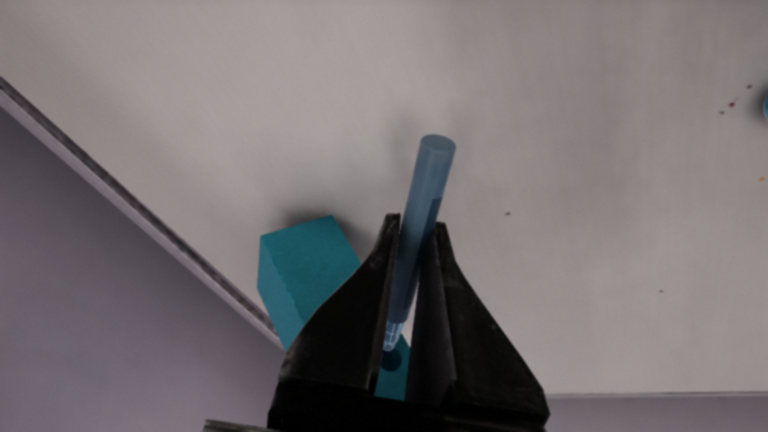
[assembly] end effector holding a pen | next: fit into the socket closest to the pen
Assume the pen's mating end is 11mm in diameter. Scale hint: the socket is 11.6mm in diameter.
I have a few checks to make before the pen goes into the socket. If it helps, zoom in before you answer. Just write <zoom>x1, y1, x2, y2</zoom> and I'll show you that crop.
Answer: <zoom>340, 290, 450, 400</zoom>
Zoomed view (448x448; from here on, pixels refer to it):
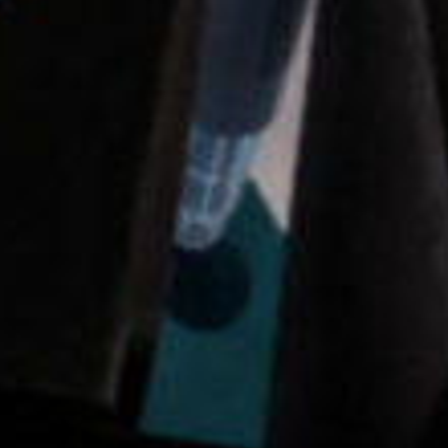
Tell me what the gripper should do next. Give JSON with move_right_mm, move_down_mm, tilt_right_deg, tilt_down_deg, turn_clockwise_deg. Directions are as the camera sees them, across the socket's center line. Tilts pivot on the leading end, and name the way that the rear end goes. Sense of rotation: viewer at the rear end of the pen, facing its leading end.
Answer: {"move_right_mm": 2.6, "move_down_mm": 0.9, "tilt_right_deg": 4, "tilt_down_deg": 15, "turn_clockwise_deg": 0}
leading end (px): [183, 262]
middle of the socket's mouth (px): [201, 279]
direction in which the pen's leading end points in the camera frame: [-0.16, 0.80, 0.58]
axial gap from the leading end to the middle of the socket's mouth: 2 mm
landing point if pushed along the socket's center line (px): [178, 269]
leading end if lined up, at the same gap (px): [206, 272]
